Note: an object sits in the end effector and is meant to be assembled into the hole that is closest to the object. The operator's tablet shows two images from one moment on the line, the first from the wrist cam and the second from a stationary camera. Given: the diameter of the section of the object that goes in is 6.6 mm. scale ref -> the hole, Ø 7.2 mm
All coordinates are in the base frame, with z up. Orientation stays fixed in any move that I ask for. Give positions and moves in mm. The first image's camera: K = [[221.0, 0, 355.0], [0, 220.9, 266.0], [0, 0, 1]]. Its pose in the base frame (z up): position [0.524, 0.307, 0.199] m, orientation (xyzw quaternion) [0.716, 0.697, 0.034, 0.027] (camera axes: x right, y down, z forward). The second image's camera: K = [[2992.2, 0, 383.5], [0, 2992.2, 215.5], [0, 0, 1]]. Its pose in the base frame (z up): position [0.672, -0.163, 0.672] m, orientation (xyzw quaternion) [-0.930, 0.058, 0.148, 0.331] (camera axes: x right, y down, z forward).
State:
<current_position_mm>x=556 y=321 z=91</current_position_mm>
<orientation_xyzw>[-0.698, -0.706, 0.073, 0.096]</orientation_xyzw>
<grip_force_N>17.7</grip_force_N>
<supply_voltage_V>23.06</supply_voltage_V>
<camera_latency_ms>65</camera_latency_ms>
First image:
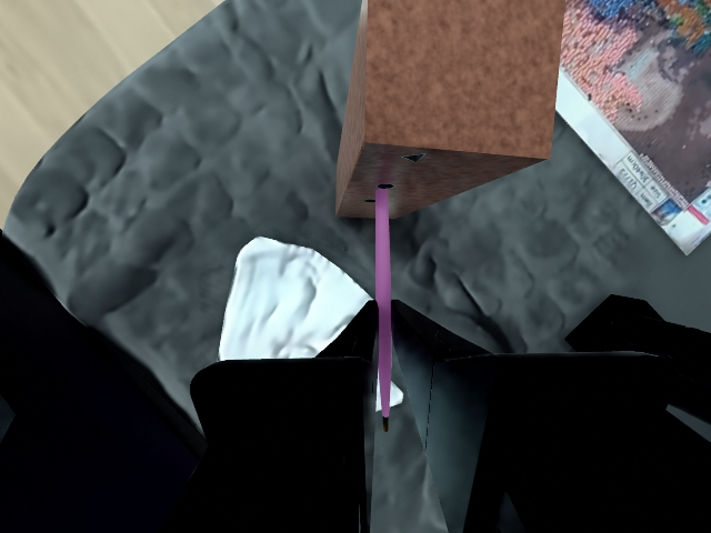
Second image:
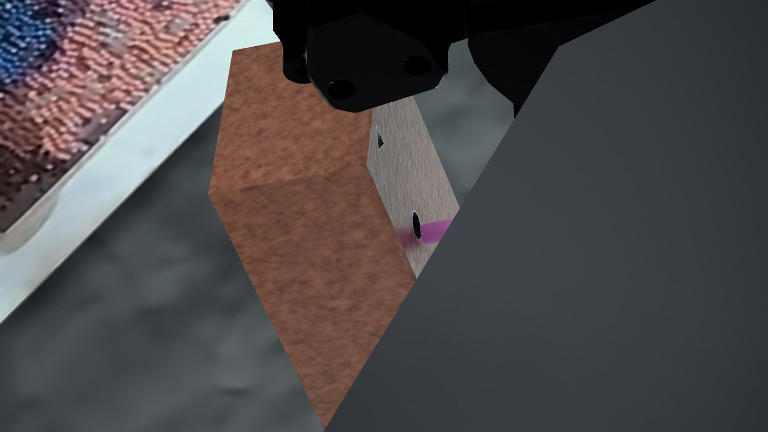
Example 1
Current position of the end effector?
x=556 y=321 z=91
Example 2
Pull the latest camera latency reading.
65 ms
